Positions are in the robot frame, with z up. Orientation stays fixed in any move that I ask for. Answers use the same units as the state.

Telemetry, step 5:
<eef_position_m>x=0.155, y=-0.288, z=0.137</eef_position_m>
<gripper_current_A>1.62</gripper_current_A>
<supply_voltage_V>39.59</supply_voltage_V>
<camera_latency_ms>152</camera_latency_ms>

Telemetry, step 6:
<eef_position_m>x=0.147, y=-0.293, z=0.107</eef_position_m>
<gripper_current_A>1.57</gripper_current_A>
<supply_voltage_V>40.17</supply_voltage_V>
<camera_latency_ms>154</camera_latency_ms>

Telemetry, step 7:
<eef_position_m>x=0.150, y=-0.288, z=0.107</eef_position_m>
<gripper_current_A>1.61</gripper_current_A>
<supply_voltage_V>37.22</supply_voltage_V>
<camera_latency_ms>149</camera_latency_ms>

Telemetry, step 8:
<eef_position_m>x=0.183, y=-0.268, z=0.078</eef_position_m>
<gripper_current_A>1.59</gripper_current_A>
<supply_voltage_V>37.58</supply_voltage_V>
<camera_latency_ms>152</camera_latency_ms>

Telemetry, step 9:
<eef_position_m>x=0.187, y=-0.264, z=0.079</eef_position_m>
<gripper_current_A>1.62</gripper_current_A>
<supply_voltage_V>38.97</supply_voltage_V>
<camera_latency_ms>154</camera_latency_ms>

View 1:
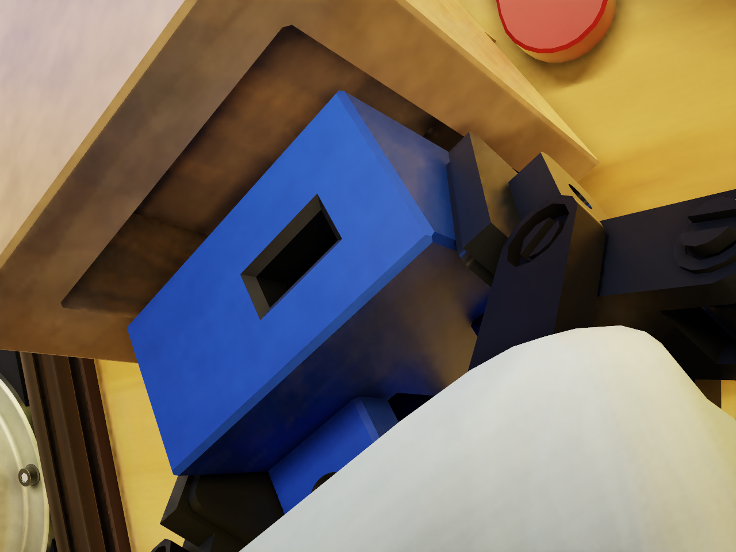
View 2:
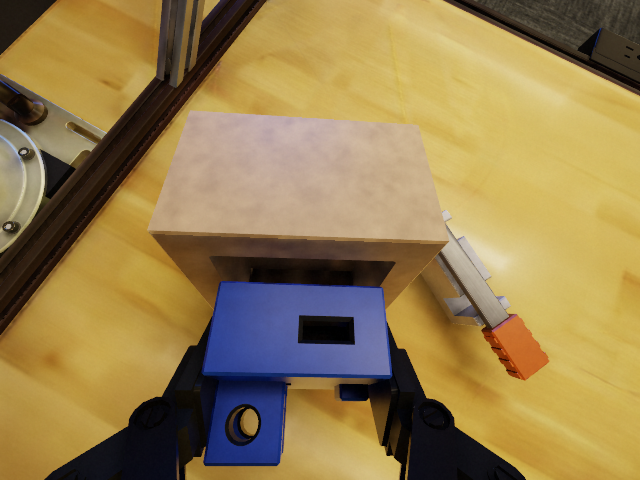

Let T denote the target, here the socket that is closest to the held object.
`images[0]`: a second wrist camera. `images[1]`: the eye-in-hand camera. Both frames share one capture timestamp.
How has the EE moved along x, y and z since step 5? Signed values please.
x=0.032, y=0.024, z=-0.058
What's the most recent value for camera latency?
154 ms
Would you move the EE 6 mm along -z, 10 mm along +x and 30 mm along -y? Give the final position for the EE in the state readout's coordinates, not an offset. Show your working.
Now at x=0.187, y=-0.264, z=0.079
Move by x=0.010, y=-0.030, z=-0.006
x: 0.187 + 0.010 = 0.197
y: -0.264 - 0.030 = -0.294
z: 0.079 - 0.006 = 0.073
Final answer: x=0.197, y=-0.294, z=0.073
